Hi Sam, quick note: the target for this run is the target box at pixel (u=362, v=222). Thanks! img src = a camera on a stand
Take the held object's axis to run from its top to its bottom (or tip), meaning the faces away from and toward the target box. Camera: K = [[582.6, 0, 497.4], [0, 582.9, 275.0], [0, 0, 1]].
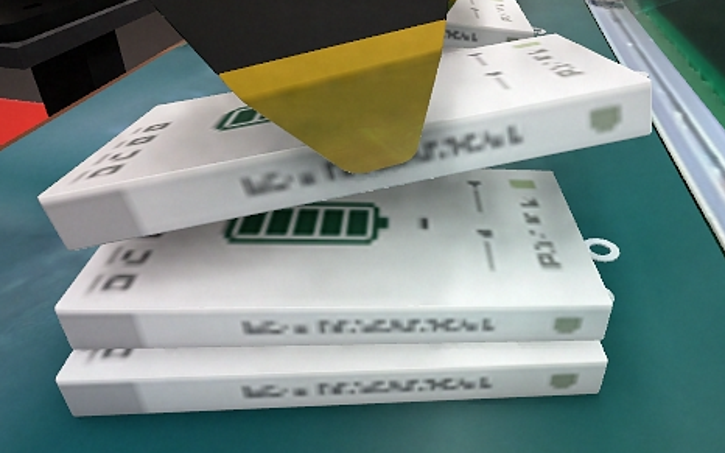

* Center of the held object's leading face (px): (372, 141)
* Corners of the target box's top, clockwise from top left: (163, 157), (553, 169), (615, 305), (49, 309)
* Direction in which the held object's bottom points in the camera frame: [0.14, 0.85, 0.51]
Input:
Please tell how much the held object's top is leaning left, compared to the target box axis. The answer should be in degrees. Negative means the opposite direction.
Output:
12
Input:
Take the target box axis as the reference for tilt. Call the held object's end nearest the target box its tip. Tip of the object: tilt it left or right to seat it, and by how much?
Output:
Left by 12°
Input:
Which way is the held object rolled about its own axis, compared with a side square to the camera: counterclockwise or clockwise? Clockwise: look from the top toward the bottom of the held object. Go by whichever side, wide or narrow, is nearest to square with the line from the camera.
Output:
Clockwise
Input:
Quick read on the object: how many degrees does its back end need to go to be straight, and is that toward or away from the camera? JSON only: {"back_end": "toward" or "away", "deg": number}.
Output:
{"back_end": "toward", "deg": 7}
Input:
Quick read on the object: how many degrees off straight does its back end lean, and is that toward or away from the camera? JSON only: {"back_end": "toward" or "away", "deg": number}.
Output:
{"back_end": "away", "deg": 7}
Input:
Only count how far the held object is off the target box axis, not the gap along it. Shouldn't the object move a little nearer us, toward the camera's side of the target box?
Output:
Yes
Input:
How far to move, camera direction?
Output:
5.7 mm toward the camera.
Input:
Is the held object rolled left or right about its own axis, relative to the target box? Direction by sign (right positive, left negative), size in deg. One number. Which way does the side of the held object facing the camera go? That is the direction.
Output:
4
